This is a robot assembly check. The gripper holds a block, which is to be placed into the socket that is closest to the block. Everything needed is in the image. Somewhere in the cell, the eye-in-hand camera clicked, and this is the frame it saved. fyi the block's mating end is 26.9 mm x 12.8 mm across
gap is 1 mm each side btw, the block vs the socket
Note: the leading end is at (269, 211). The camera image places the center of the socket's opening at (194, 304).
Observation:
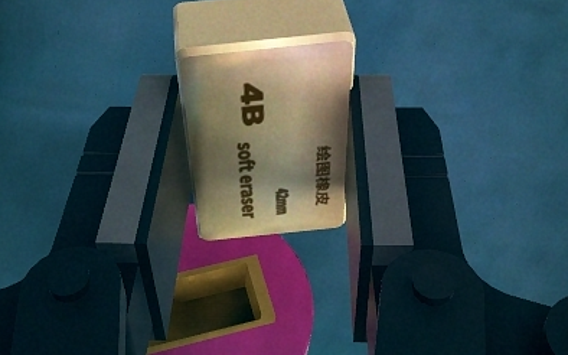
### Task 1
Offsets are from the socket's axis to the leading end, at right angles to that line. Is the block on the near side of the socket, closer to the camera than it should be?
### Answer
Yes
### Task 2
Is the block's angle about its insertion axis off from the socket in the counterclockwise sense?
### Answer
No.
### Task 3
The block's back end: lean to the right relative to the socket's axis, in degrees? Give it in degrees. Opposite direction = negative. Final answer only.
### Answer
-4.3
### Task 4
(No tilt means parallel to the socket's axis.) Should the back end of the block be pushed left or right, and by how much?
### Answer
Right, 4.3°
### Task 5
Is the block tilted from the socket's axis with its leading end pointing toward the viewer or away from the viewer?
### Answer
Toward
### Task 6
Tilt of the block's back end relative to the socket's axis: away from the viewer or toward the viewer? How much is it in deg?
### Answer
Away, 10.3 degrees
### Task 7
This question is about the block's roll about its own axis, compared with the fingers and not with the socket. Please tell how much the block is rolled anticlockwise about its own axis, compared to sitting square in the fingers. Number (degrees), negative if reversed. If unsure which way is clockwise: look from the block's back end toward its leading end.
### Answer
8.8
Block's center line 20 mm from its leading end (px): (265, 133)
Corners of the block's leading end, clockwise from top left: (197, 194), (333, 179), (346, 229), (200, 247)
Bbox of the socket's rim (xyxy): [127, 262, 262, 349]
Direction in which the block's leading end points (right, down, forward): [0.03, 0.74, 0.67]
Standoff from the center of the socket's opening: 0.046 m
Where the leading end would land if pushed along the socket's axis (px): (261, 315)
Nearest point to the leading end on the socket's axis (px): (186, 198)
